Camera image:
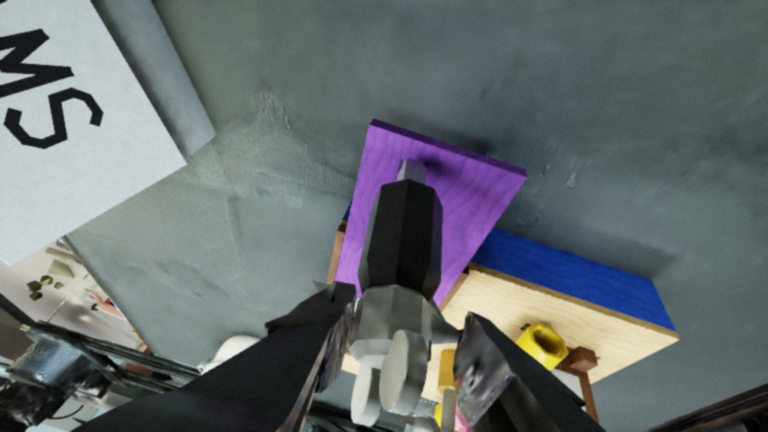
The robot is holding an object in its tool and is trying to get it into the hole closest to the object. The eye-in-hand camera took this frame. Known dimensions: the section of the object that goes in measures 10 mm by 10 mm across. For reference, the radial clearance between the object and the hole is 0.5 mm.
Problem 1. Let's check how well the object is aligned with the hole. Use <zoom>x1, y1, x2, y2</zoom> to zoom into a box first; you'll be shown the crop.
<zoom>340, 140, 480, 280</zoom>
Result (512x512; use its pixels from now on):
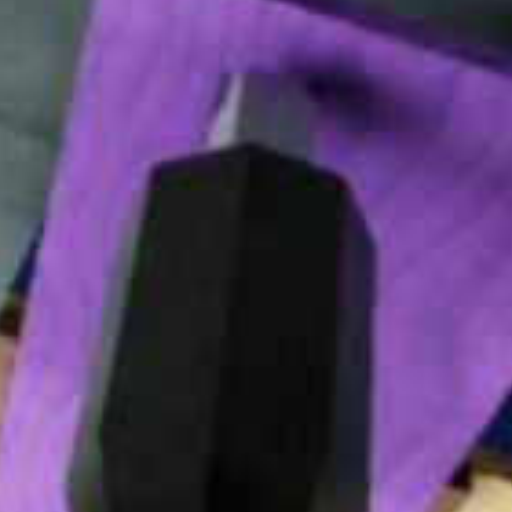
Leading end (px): (265, 94)
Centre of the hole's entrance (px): (258, 125)
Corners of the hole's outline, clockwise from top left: (228, 74), (315, 103), (287, 173), (204, 145)
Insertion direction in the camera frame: [0.22, -0.65, 0.73]
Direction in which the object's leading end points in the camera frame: [0.14, -0.75, 0.65]
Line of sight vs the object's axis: 40 deg
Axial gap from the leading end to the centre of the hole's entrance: 3.9 mm
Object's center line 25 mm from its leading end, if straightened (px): (228, 218)
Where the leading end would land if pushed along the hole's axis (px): (270, 77)
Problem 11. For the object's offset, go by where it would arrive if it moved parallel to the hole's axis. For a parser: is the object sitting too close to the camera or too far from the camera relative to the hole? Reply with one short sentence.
It is too close to the camera.
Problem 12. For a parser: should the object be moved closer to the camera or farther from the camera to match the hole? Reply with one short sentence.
It should be moved farther from the camera.
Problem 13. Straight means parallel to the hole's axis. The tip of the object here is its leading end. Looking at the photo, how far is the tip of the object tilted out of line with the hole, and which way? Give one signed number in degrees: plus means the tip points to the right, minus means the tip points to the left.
-6°
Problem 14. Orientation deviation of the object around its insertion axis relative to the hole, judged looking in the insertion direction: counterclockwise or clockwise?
clockwise
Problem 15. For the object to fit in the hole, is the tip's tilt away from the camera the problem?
No
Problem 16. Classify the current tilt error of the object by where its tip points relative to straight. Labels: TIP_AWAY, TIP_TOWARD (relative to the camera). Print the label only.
TIP_TOWARD
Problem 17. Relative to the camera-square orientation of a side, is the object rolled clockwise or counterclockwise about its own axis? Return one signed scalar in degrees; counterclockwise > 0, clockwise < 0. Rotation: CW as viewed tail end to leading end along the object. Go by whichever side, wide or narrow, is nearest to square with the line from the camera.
-19
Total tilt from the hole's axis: 9 deg
